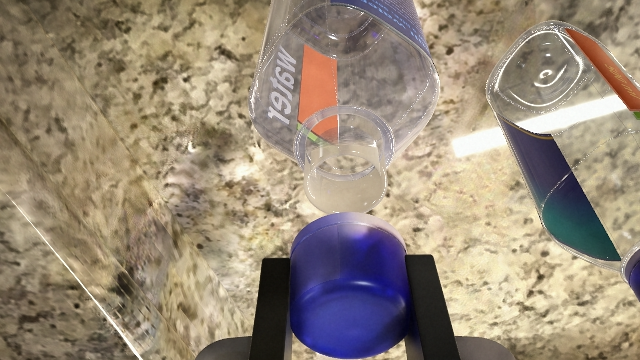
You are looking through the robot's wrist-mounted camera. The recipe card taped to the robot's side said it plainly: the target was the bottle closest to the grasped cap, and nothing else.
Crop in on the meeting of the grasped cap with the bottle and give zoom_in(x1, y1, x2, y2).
zoom_in(190, 110, 440, 360)
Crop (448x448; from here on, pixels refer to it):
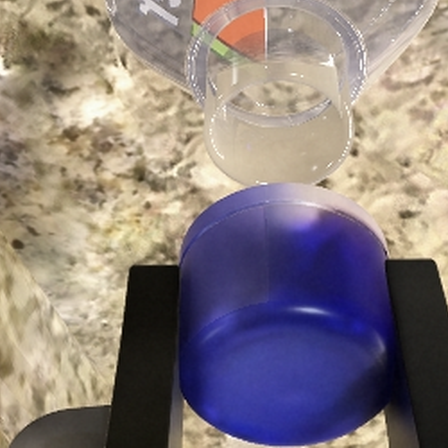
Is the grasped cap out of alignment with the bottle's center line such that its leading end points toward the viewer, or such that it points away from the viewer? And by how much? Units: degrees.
0 degrees
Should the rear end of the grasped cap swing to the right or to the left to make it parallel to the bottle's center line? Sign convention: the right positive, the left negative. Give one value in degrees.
-1
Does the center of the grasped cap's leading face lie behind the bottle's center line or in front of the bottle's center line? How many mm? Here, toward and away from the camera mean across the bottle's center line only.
Behind, 2.8 mm
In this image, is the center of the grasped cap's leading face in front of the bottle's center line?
No
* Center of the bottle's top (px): [278, 134]
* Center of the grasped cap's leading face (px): [283, 260]
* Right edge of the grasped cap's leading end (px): [387, 256]
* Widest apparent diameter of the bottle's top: 152 px
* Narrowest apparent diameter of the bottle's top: 119 px
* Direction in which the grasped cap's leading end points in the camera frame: [0.00, -0.60, 0.80]
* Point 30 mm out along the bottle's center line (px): [283, 261]
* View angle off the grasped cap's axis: 45 degrees
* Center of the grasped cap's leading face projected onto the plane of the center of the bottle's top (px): [279, 147]
